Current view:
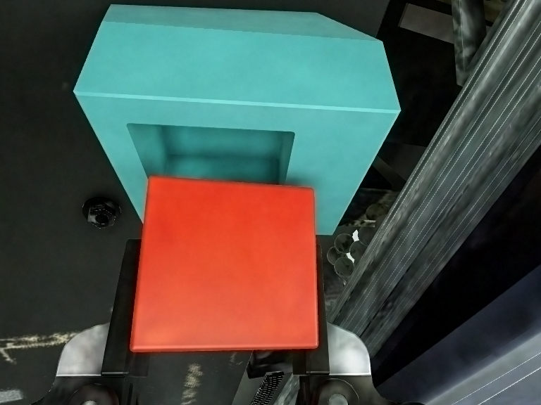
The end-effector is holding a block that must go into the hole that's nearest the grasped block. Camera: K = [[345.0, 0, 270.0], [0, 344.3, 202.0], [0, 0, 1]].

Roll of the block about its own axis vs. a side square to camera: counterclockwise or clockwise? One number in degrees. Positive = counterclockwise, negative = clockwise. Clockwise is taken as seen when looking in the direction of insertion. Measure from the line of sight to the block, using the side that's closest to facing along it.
-4.4

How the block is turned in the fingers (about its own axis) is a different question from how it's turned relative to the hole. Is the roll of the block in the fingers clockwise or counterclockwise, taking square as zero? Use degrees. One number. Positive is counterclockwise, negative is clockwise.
-5.8

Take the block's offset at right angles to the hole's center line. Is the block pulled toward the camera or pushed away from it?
pushed

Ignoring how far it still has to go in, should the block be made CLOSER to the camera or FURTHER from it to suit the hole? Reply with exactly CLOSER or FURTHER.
CLOSER

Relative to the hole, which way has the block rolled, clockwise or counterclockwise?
clockwise

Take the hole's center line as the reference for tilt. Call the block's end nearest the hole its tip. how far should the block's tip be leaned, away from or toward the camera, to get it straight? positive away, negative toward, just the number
+14.7°

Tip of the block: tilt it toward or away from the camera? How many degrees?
Away, 14.7°

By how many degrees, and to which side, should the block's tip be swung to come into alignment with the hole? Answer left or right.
1.7 degrees, right

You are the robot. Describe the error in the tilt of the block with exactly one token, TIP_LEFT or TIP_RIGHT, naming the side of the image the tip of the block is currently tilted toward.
TIP_LEFT

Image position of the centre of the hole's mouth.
[216, 175]

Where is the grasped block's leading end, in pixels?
[228, 202]

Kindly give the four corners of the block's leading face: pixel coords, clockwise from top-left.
[148, 174], [315, 186], [279, 220], [163, 214]

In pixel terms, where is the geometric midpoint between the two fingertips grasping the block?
[227, 244]

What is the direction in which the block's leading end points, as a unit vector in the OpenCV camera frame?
[0.01, -0.96, 0.27]

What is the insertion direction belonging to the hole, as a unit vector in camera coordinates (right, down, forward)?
[0.00, -0.86, 0.51]

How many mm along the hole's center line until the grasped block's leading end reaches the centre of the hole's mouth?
8.2 mm

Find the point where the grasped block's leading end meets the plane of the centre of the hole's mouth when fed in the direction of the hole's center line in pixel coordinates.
[229, 182]
